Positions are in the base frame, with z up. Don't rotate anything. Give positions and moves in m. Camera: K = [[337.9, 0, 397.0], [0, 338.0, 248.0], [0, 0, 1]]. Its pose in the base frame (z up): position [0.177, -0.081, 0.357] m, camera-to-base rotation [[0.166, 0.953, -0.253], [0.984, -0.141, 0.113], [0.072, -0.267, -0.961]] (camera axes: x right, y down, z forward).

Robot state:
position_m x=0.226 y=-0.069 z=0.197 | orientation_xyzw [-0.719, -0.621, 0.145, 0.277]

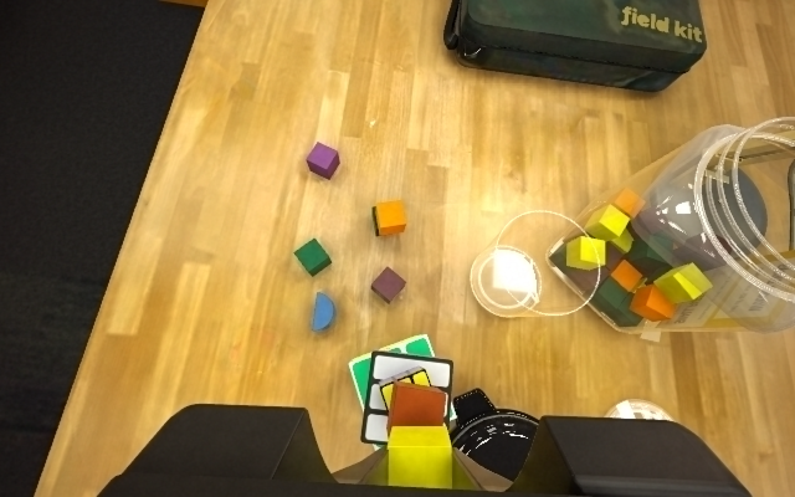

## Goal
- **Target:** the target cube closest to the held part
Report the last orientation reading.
[-0.719, -0.621, 0.145, 0.277]

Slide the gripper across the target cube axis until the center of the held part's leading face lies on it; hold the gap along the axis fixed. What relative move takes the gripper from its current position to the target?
x=-0.014 y=0.003 z=0.000

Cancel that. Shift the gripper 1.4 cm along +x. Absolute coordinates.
x=0.240 y=-0.069 z=0.197
